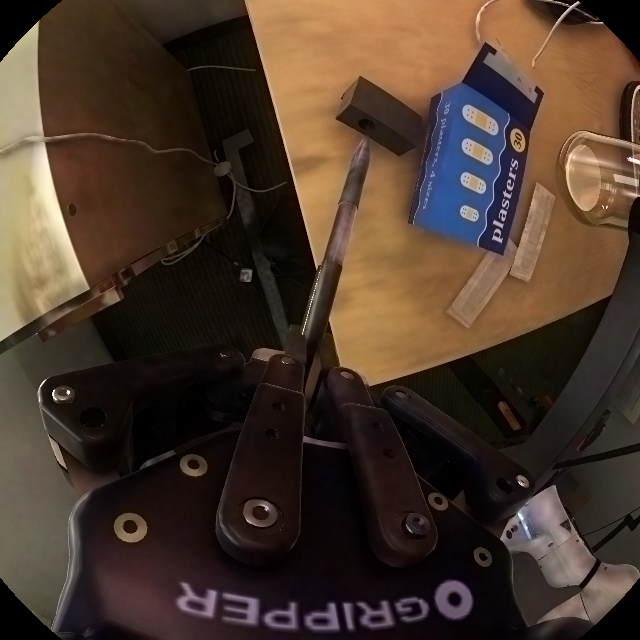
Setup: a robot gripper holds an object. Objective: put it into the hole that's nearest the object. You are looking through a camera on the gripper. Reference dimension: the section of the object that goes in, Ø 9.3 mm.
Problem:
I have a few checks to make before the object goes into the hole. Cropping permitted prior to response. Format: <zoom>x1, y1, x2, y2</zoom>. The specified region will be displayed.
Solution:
<zoom>310, 110, 410, 210</zoom>
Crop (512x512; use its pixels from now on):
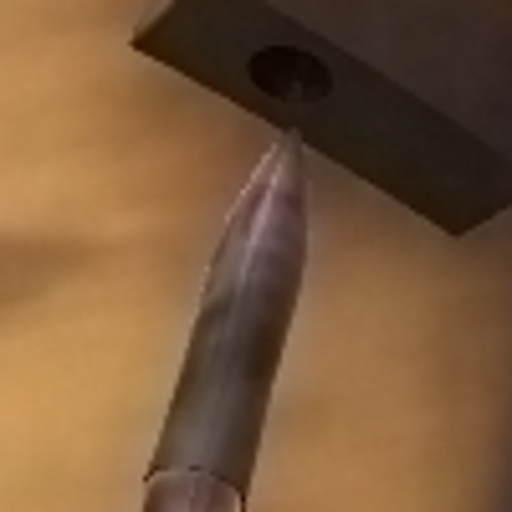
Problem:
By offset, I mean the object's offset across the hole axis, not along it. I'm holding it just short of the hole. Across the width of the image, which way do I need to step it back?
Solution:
To the left.
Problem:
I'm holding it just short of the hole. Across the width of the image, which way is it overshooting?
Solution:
To the right.
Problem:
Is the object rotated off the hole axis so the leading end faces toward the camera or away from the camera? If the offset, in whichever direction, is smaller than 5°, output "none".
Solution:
none
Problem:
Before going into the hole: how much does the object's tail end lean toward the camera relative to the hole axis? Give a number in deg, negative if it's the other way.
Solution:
+3
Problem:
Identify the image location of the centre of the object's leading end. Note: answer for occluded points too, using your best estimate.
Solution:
(295, 132)
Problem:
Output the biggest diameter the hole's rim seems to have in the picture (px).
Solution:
88 px
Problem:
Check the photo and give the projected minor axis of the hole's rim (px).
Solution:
54 px
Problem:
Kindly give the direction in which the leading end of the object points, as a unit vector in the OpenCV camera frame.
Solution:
[0.26, -0.96, 0.10]
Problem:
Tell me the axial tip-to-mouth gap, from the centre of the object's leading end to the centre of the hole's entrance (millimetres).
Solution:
8.7 mm
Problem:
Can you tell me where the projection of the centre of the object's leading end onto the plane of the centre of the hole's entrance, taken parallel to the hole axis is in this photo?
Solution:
(308, 80)
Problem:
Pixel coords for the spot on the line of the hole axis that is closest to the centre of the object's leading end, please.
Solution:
(276, 126)
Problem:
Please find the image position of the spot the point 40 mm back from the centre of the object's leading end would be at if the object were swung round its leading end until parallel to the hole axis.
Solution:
(218, 417)
